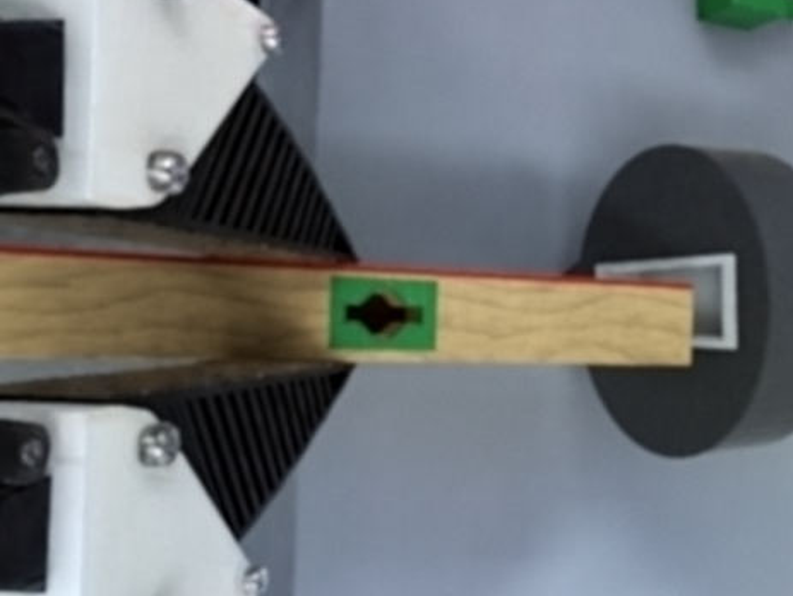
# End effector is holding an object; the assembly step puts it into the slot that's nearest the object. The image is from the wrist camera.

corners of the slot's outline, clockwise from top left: [604, 270], [722, 262], [723, 341], [605, 335]
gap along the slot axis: 15.6 mm
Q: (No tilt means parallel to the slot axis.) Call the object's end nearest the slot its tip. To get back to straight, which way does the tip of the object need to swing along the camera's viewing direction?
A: Away from the camera
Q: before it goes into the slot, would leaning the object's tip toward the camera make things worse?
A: yes
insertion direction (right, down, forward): [0.86, -0.04, 0.51]
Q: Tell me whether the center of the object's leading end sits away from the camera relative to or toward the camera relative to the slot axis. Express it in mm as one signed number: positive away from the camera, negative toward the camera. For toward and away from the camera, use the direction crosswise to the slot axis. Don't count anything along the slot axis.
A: -7.2
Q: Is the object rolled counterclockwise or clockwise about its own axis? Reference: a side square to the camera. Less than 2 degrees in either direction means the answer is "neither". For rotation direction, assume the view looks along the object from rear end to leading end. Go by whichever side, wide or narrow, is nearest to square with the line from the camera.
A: neither
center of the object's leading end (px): [636, 322]
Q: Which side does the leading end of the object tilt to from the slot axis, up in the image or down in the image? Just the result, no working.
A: down
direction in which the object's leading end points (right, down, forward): [0.91, 0.03, 0.42]
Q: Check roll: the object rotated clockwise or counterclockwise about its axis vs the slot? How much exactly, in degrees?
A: 0 degrees
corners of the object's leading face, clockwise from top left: [592, 287], [693, 283], [690, 364], [590, 353]
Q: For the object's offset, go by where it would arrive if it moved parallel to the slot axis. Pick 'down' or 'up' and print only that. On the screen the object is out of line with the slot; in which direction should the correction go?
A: up
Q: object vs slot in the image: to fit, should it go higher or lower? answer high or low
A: high
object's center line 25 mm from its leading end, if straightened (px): [577, 324]
